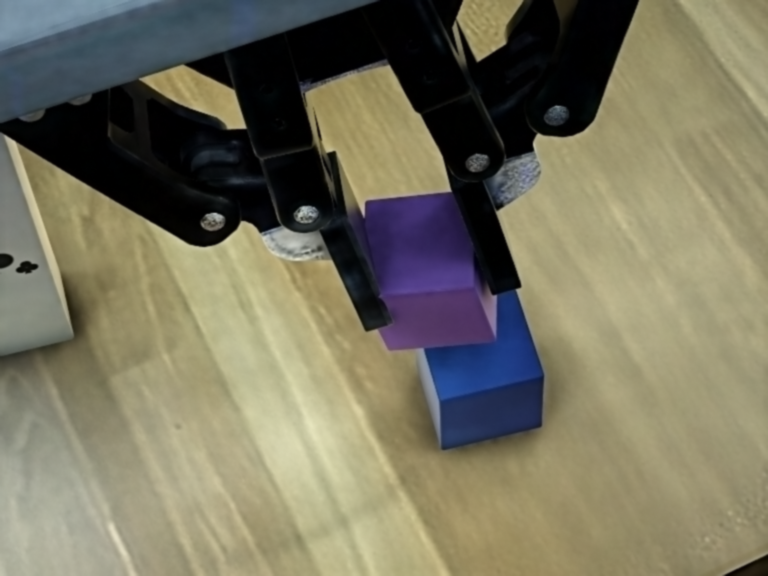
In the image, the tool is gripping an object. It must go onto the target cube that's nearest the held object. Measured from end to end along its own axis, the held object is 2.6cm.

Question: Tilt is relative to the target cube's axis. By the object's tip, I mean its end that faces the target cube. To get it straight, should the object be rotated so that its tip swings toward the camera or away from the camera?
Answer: Toward the camera

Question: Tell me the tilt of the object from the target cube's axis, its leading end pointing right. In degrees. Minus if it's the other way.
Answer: +11

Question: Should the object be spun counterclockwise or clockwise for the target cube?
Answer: Counterclockwise

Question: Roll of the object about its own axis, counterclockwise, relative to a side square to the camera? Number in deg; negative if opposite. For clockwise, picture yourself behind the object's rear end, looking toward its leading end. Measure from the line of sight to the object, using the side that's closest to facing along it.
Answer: -22

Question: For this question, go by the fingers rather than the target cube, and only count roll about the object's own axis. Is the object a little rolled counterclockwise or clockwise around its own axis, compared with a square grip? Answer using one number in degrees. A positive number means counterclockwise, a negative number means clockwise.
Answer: -13

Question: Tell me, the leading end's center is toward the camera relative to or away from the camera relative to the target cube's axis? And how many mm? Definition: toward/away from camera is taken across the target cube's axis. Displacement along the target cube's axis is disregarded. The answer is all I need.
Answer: 3.7 mm away

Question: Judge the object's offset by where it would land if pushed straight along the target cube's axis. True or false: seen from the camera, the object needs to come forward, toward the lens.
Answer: True

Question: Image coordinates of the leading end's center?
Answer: (443, 299)

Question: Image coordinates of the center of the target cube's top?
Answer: (478, 343)

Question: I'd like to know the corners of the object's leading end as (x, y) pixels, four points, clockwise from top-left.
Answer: (391, 257), (497, 246), (496, 343), (387, 352)

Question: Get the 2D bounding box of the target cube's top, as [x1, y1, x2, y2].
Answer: [411, 286, 546, 401]

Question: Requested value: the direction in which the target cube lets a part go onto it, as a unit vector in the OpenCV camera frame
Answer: [0.04, 0.53, 0.85]

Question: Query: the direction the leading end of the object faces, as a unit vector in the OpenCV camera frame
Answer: [0.24, 0.50, 0.84]

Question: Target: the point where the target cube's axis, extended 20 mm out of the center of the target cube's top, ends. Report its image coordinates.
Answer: (477, 298)

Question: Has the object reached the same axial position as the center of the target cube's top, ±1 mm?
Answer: no

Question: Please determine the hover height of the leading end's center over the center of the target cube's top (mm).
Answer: 14.0

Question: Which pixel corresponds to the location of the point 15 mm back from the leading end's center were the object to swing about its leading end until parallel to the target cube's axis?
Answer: (441, 264)

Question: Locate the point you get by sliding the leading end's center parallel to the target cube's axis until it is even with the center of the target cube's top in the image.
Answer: (444, 330)

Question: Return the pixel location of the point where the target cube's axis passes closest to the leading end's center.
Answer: (477, 312)
